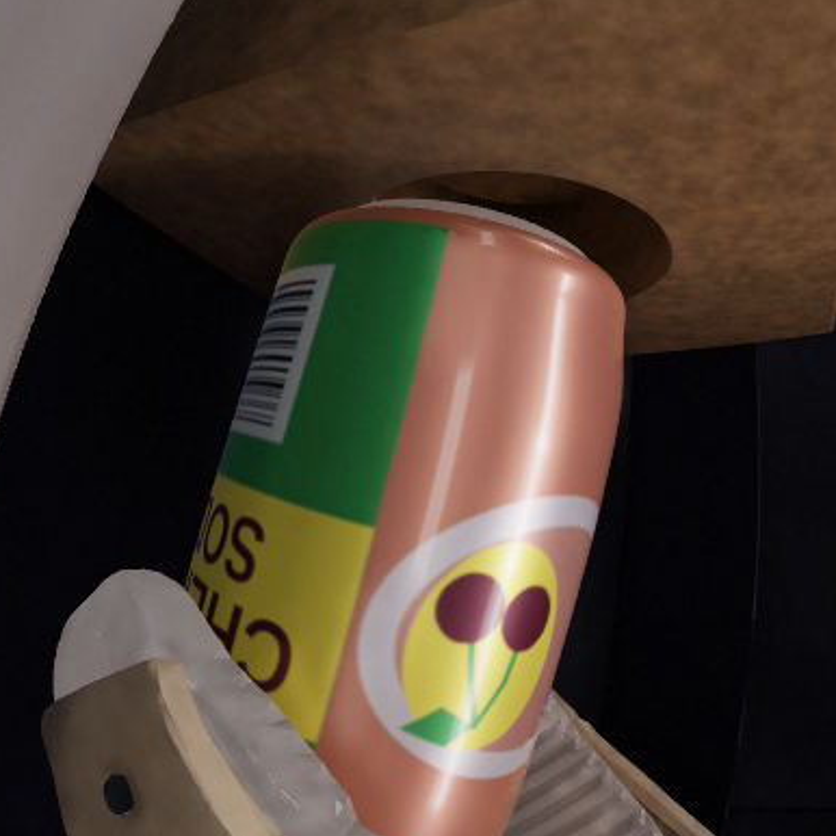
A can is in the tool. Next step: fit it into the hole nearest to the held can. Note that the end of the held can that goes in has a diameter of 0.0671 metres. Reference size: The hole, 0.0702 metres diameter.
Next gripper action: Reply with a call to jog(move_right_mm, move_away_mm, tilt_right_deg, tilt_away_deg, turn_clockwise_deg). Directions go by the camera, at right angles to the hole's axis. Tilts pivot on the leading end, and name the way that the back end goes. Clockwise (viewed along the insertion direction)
jog(9.5, 12.7, 6, -4, 0)
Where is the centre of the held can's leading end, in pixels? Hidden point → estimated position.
(466, 259)
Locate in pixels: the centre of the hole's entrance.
(511, 258)
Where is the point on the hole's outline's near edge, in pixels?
(526, 171)
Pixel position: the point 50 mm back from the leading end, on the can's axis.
(404, 512)
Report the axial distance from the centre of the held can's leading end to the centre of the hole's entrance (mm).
7 mm
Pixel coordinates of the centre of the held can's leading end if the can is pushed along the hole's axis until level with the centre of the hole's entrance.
(469, 227)
